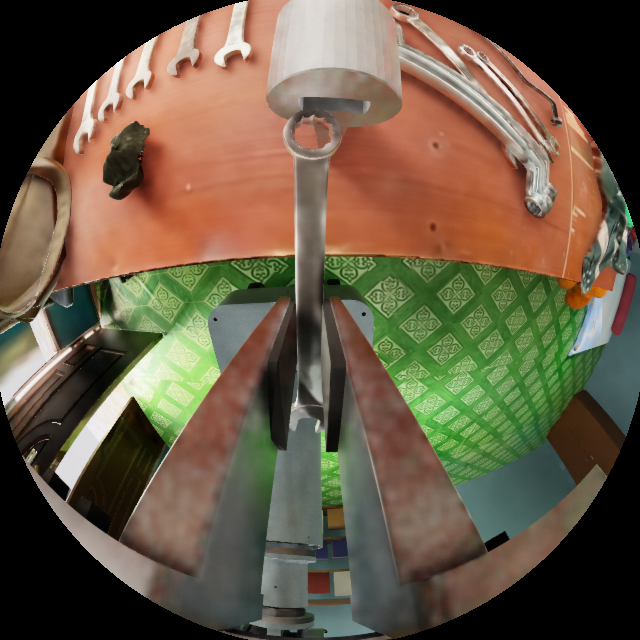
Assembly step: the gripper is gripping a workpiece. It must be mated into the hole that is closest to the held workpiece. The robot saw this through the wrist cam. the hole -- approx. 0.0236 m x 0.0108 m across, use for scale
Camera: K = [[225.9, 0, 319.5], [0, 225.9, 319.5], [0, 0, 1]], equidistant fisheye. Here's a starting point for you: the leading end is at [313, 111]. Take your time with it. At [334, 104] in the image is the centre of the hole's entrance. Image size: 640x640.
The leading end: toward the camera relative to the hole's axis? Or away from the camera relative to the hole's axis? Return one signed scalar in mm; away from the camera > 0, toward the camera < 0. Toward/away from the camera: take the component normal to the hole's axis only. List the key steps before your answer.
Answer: Leading end at [313, 111], hole at [334, 104]
Gap along the axis ≈ 2.1 mm
Pushed straight in, it lands at [313, 107]
Its miss has a component of 2.9 px away from the camera
Scale that way ≈ 1.21 px/mm
Offset = 2.9 / 1.21 = 2.4 mm
Answer: 2.4
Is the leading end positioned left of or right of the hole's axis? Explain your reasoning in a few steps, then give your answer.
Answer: Leading end at [313, 111], hole at [334, 104]
Gap along the axis ≈ 2.1 mm
Pushed straight in, it lands at [313, 107]
Its miss has a component of 20.6 px left
Scale that way ≈ 2.96 px/mm
Offset = 20.6 / 2.96 = 7.0 mm
Answer: left
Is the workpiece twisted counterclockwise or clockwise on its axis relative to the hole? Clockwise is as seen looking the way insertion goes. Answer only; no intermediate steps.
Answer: clockwise
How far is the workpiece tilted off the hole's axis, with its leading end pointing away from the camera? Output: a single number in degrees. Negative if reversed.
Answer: -1
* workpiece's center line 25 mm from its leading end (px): [311, 174]
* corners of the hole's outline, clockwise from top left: [297, 97], [372, 101], [365, 114], [299, 110]
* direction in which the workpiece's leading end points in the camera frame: [0.02, -0.90, -0.44]
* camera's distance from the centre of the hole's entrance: 8.8 cm
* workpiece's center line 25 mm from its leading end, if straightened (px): [310, 174]
